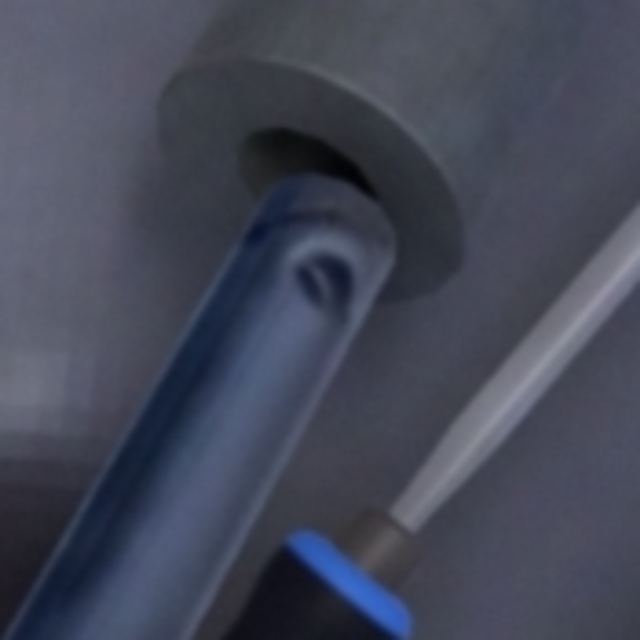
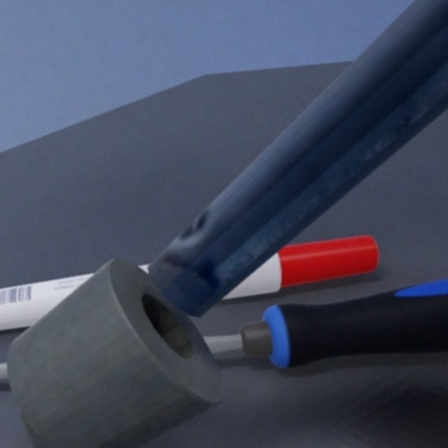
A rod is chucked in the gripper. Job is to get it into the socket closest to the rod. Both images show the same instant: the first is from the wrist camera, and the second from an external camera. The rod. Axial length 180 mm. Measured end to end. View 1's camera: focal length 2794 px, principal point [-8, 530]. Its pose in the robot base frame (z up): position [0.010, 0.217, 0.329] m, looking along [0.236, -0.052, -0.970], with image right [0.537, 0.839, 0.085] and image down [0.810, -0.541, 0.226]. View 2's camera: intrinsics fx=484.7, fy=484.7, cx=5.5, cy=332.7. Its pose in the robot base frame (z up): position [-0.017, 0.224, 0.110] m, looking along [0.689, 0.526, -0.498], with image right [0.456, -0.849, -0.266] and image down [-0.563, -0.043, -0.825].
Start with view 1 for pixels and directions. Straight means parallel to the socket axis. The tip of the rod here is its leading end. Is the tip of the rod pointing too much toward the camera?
No
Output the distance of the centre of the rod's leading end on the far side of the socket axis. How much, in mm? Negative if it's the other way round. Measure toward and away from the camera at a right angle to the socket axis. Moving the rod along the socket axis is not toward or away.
-3.0
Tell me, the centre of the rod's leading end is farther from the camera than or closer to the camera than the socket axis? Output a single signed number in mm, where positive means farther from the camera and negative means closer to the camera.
-3.0
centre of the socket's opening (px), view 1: [307, 185]
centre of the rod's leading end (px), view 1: [328, 228]
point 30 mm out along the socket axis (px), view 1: [166, 409]
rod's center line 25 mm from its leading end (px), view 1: [228, 407]
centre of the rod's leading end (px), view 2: [174, 290]
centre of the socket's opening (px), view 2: [168, 326]
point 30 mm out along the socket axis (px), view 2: [319, 222]
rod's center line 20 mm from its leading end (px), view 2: [261, 210]
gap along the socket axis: 5.0 mm
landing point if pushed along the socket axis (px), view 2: [153, 305]
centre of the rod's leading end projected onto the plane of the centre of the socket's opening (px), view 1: [351, 192]
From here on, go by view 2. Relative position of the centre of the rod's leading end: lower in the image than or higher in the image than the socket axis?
higher
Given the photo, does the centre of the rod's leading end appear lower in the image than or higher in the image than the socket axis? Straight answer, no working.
higher
